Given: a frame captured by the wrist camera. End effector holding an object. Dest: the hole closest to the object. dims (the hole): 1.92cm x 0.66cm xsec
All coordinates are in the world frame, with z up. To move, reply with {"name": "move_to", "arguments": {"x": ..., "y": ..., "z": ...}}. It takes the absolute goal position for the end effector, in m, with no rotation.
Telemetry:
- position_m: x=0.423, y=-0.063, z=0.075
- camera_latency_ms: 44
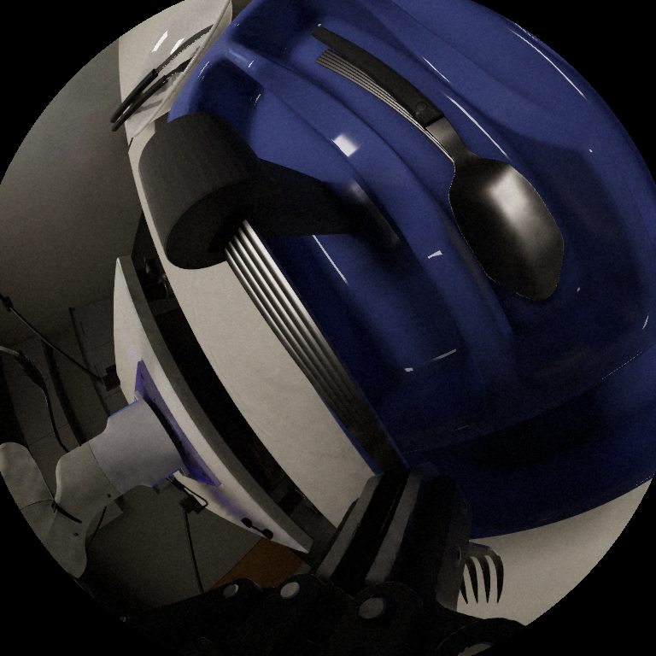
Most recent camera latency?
44 ms
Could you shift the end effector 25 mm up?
{"name": "move_to", "arguments": {"x": 0.423, "y": -0.063, "z": 0.100}}
